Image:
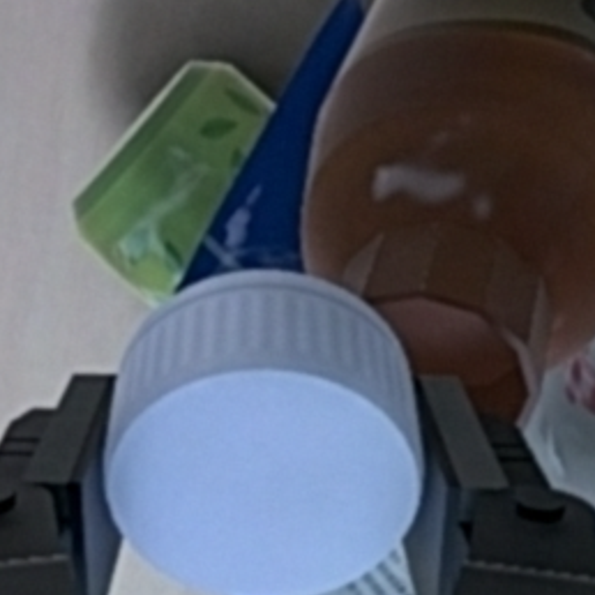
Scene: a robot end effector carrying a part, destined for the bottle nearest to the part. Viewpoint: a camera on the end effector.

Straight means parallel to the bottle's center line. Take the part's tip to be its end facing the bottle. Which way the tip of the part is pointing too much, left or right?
It points too much to the left.
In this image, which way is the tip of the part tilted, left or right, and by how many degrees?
Left, 14 degrees
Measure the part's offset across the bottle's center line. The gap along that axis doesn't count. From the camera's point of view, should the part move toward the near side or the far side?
Toward the far side.
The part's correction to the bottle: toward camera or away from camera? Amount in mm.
Away from camera, 5 mm.
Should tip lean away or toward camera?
toward
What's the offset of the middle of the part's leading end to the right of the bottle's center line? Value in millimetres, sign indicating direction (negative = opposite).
-20
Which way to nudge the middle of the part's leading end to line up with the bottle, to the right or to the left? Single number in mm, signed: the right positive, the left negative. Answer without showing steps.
20
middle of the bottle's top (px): (422, 384)
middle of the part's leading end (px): (263, 391)
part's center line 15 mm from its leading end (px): (263, 464)
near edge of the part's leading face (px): (293, 266)
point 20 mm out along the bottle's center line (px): (395, 480)
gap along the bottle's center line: 17 mm
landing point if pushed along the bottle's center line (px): (295, 315)
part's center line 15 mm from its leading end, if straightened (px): (230, 469)
